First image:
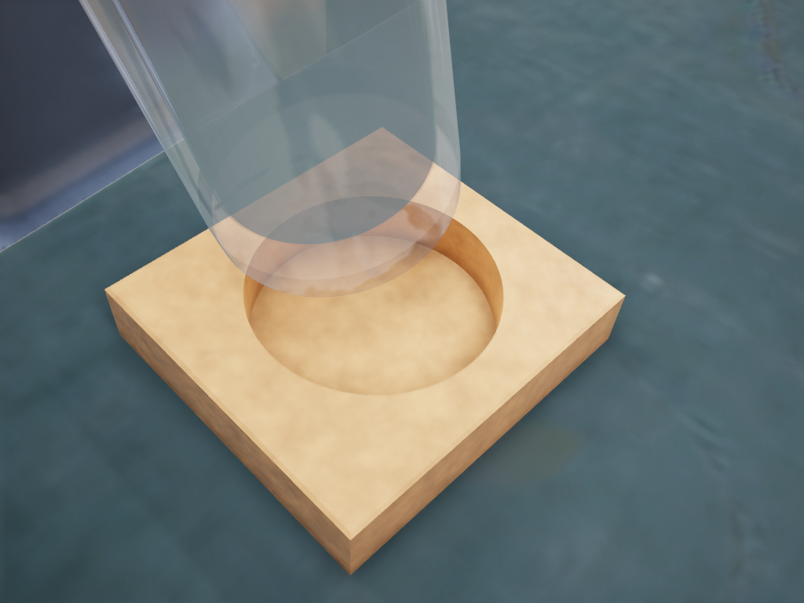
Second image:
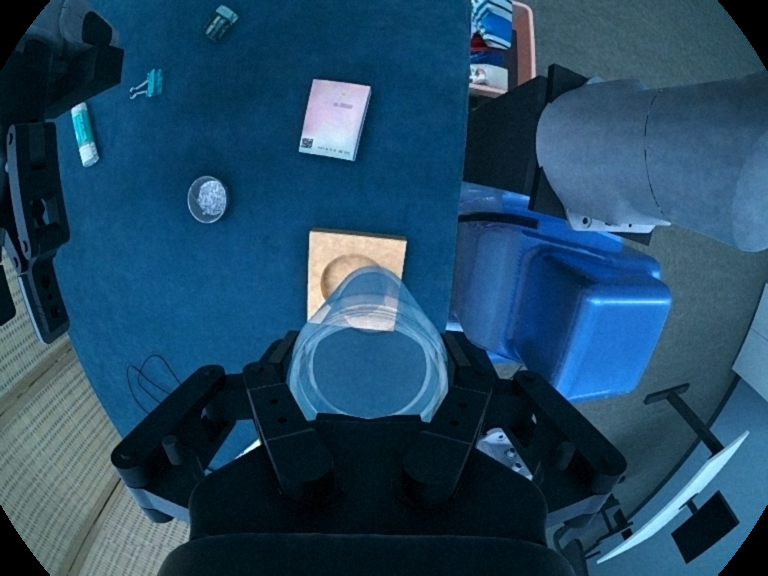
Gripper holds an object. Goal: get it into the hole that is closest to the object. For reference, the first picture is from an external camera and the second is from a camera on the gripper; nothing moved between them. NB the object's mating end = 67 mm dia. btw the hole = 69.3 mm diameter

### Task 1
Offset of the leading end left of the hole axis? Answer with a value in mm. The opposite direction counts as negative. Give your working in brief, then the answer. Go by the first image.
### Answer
Leading end at (334, 188), hole at (374, 285)
Gap along the axis ≈ 18.8 mm
Pushed straight in, it lands at (335, 238)
Its miss has a component of 39.4 px left
Scale that way ≈ 3.66 px/mm
Offset = 39.4 / 3.66 = 10.8 mm
Answer: 10.8

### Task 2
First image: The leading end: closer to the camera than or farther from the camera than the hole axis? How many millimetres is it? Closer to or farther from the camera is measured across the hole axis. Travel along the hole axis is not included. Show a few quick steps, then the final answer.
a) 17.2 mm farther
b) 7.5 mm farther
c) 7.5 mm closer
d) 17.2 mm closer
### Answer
The first image: leading end at (334, 188), hole at (374, 285)
The second image: leading end at (372, 299), hole at (353, 286)
Let g be the gap along the axis, d the offset away from the first image's camera, and s the offset to the right in the first image
s ≈ -10.8 mm
In the first image it looks 25.1 mm out along the axis: 0.65 g + 0.76 d + 0.03 s = 25.1
In the second image it looks 20.3 mm across the axis (right is positive): 0.81 d - 0.59 s = 20.3
Solving: g = 19.0 mm, d = 17.2 mm
Answer: a

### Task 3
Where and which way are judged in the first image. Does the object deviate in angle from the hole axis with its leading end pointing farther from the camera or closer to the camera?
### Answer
Farther

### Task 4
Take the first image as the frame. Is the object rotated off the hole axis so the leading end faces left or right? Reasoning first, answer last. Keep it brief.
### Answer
Leading end at (334, 188)
50 mm back along its center line: (290, 46)
If it were straight, that would be at (332, 17)
The difference has a component of 40.8 px left
At about 4.7 px/mm, that's 40.8 / 4.7 = 8.7 mm
Its rear end leans asin(8.7 / 50) = 10° that way, so its leading end points right
Answer: Right
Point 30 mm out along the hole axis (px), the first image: (377, 204)
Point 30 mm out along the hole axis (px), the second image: (351, 298)
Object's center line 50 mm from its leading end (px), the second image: (371, 311)
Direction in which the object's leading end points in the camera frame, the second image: [-0.03, -0.15, 0.99]
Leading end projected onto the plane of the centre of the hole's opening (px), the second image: (372, 292)

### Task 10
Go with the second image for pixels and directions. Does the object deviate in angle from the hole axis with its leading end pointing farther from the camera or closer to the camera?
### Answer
Farther

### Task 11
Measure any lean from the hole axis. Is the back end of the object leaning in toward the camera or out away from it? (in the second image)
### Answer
toward
